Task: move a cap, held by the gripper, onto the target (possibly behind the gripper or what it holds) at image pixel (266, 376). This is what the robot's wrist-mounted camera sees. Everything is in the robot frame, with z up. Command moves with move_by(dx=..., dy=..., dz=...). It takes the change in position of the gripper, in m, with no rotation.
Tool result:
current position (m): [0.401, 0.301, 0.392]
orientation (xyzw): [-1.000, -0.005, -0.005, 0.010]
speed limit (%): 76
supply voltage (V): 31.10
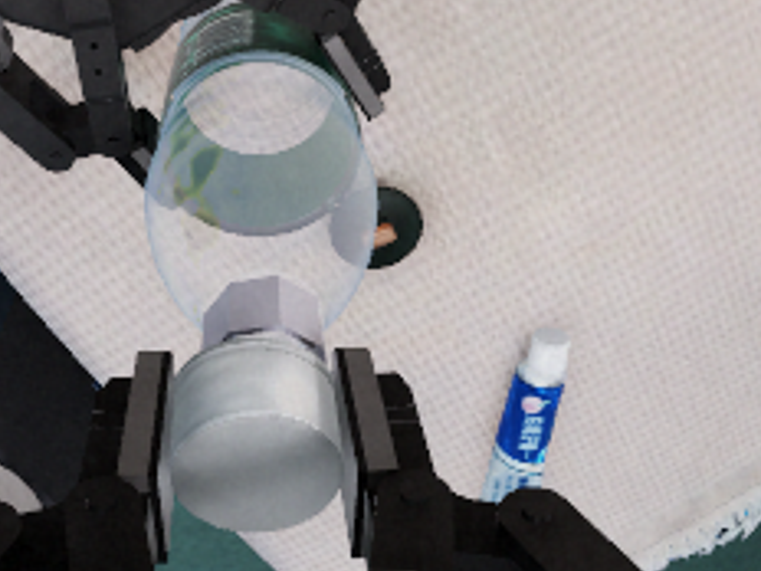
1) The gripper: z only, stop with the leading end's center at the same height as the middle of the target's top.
move_by(dx=0.000, dy=0.000, dz=-0.007)
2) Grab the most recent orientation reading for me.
[-1.000, -0.005, -0.005, 0.010]
